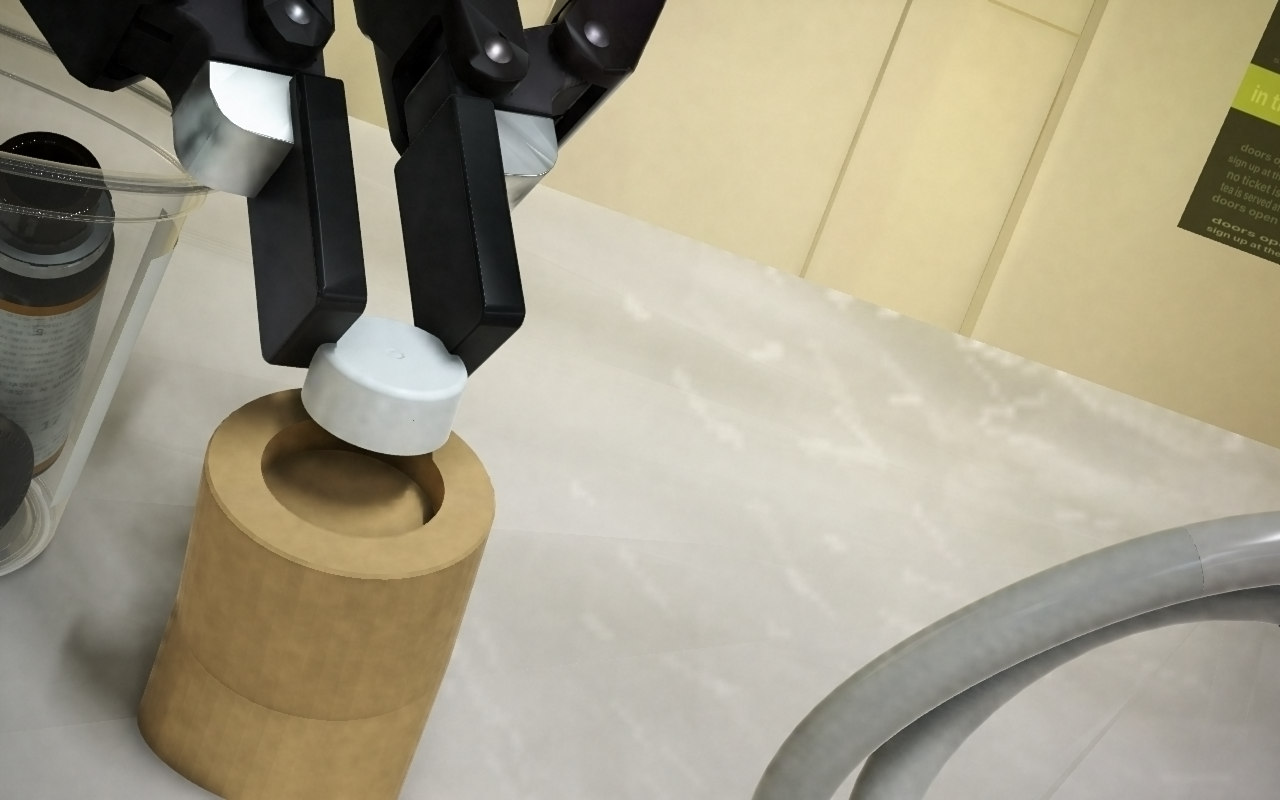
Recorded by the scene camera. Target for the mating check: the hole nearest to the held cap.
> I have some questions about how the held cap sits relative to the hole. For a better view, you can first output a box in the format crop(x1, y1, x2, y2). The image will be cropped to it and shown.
crop(220, 270, 550, 600)
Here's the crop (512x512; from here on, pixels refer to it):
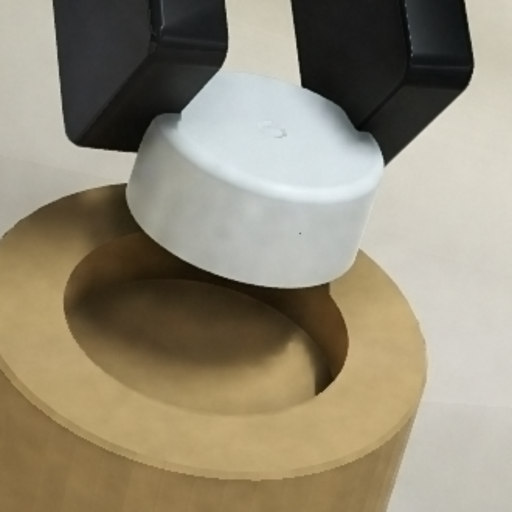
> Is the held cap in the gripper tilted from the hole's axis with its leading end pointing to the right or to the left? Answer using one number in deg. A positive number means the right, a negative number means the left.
-3
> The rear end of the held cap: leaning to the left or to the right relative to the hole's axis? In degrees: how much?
Right, 3 deg
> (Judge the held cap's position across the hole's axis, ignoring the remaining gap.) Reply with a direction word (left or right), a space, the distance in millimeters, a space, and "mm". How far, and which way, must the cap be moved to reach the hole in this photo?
left 0.8 mm
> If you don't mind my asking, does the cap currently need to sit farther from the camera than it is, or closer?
closer
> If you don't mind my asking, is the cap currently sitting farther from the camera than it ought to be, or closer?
farther
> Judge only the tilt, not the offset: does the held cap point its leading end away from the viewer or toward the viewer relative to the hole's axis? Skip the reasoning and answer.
Toward
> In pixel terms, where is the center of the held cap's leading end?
[242, 220]
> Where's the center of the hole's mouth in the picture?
[207, 319]
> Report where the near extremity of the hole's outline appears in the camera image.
[184, 409]
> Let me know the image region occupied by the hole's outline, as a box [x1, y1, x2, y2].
[63, 229, 347, 414]
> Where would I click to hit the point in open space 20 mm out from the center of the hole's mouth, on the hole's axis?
[252, 143]
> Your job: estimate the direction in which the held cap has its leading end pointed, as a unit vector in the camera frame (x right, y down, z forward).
[-0.34, 0.83, 0.44]
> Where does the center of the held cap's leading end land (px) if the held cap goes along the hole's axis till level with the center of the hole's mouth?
[230, 266]
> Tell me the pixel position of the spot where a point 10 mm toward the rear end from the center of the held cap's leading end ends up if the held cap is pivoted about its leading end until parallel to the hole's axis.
[264, 134]
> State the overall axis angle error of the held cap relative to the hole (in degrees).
8 deg
